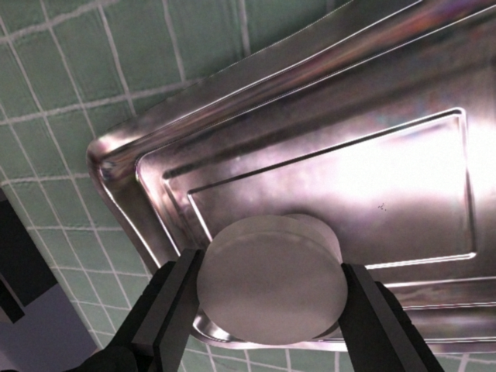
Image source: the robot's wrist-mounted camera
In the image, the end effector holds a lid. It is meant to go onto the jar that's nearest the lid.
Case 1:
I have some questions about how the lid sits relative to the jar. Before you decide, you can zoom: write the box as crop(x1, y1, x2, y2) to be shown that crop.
crop(170, 92, 450, 372)
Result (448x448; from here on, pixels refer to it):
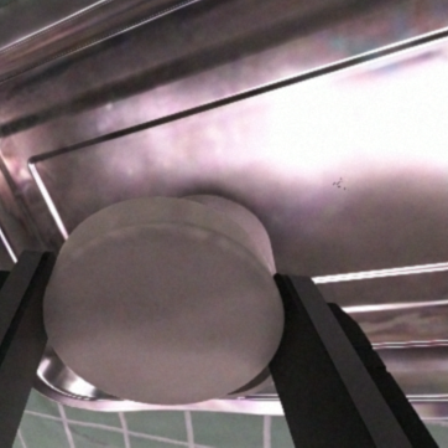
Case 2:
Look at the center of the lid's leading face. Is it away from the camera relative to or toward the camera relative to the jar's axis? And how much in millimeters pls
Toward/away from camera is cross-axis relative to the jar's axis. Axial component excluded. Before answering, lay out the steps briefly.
Leading end at [159, 289], jar at [197, 342]
Gap along the axis ≈ 5.7 mm
Pushed straight on, it lands at [162, 273]
Its miss has a component of 58.8 px toward the camera
Scale that way ≈ 2.73 px/mm
Offset = 58.8 / 2.73 = 21.5 mm
Answer: toward, 21.5 mm
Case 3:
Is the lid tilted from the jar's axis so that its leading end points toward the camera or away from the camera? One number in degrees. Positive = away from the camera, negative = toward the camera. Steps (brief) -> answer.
If it were straight, the lid would be seen about 45° from end-on
It's seen about 44° from end-on
Its back end leans 45 - 44 = 1° toward the camera, so its leading end points away from the camera
Answer: +1
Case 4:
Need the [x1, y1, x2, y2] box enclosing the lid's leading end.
[54, 196, 269, 363]
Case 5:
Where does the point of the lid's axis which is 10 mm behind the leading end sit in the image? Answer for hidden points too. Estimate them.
[159, 322]
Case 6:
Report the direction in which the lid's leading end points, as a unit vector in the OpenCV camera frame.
[0.08, -0.37, 0.92]
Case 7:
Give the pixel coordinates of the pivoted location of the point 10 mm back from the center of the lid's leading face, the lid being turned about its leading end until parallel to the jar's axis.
[151, 321]
